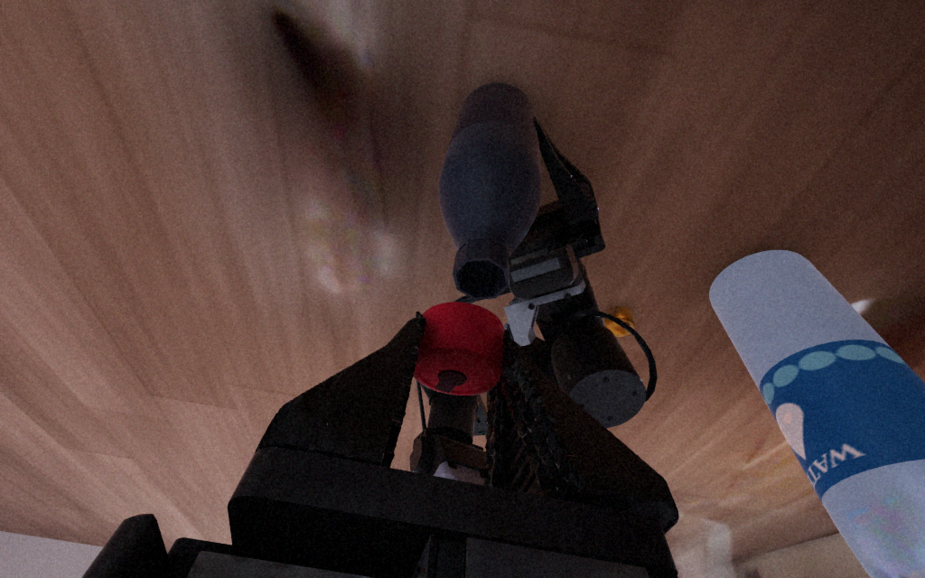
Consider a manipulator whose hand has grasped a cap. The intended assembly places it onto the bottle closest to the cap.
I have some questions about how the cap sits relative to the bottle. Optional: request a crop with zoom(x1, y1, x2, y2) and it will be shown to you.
zoom(300, 170, 580, 450)
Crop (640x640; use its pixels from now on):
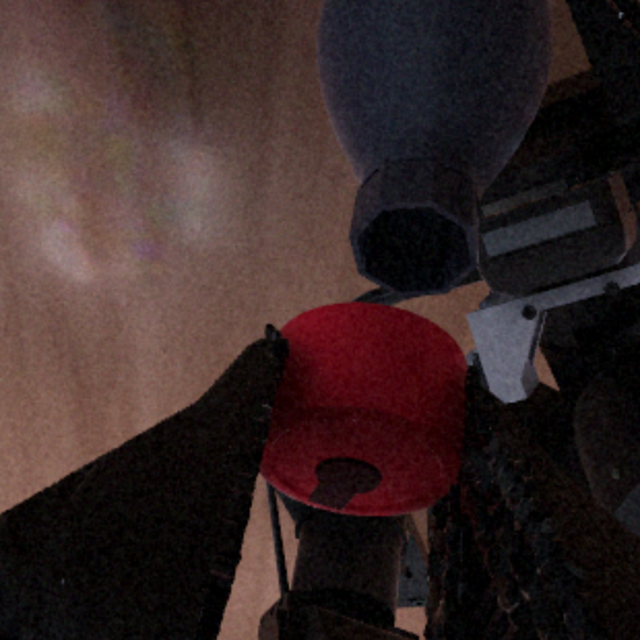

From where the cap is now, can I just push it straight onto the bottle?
Not yet. Swing the cap's back end 6 degrees to the near side, pivoting on its leading end. Move the cap 5.8 mm right and 10.1 mm to the far side. Then slide it straight on.
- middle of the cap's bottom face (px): (368, 364)
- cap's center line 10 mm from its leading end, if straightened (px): (362, 413)
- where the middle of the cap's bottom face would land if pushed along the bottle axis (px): (389, 208)
